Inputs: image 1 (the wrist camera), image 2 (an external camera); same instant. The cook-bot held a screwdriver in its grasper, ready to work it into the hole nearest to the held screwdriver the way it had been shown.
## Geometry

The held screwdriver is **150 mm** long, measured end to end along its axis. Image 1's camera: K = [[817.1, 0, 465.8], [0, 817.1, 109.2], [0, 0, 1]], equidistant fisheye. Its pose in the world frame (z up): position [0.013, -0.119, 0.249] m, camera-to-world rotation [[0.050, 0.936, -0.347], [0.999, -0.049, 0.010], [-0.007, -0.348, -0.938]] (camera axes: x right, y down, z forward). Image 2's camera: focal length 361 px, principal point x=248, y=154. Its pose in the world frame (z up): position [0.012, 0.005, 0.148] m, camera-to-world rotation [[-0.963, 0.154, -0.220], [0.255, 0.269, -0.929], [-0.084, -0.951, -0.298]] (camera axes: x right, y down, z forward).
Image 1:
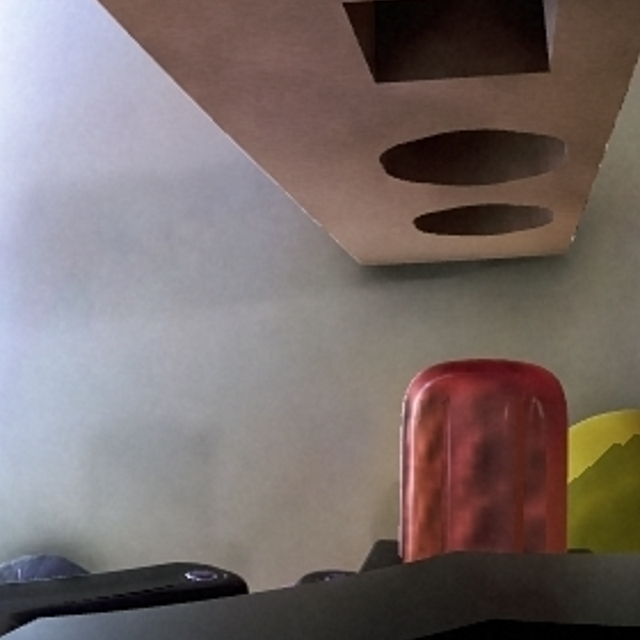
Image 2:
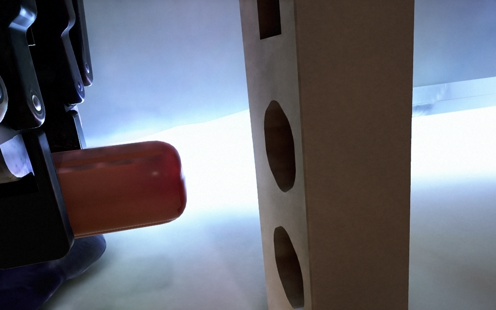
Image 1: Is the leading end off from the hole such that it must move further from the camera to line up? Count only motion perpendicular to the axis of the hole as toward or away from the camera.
no

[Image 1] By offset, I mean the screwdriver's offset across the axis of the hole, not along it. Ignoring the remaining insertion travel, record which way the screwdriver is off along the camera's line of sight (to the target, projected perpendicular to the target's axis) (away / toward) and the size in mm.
Away, 6 mm

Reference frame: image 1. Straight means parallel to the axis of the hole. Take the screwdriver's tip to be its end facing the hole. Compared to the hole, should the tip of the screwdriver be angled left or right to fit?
Left.

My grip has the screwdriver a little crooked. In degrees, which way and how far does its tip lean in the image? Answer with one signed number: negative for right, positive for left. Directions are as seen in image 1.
-3°
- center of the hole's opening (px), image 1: x=474, y=160
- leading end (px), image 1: x=486, y=359
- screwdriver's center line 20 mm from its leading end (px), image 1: x=485, y=472
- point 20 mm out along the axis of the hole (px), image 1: x=481, y=273
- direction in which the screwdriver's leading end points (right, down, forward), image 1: [0.01, -0.94, 0.35]
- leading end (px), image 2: x=186, y=178
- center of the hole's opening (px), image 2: x=278, y=146
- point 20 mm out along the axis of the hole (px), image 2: x=224, y=155
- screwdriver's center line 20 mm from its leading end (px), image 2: x=127, y=186
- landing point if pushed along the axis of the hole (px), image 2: x=279, y=162
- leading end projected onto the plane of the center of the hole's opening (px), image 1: x=475, y=170

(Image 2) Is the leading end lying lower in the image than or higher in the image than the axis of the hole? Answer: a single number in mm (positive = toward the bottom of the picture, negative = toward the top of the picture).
6

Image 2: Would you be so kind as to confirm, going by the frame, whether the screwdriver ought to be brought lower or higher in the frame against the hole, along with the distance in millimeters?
Higher, 6 mm

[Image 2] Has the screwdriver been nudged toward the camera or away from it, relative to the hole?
Away from it

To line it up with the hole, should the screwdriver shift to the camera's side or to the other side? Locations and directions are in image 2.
the camera's side
